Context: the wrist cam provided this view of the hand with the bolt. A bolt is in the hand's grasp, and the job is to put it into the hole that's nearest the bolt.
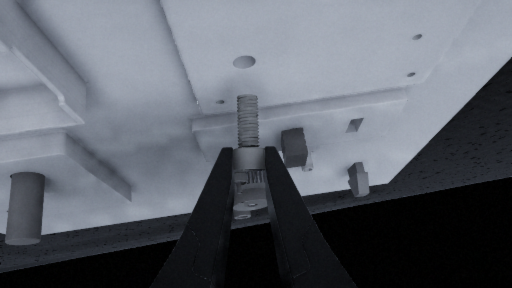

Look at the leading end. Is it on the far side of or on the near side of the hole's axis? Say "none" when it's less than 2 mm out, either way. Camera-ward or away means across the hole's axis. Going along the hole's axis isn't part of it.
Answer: none

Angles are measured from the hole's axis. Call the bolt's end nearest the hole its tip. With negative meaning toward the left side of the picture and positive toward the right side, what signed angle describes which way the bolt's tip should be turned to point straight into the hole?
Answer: -7°

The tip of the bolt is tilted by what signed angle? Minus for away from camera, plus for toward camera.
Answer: +15°
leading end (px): (247,96)
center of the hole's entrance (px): (244,62)
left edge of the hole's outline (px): (233,64)
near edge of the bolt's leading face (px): (246,94)
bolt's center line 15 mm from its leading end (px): (248,135)
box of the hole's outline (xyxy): [233, 55, 255, 69]
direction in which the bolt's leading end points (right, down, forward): [-0.03, -0.99, 0.13]
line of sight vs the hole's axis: 56 degrees
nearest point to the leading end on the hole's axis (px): (249,95)
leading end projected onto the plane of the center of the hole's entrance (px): (242,64)
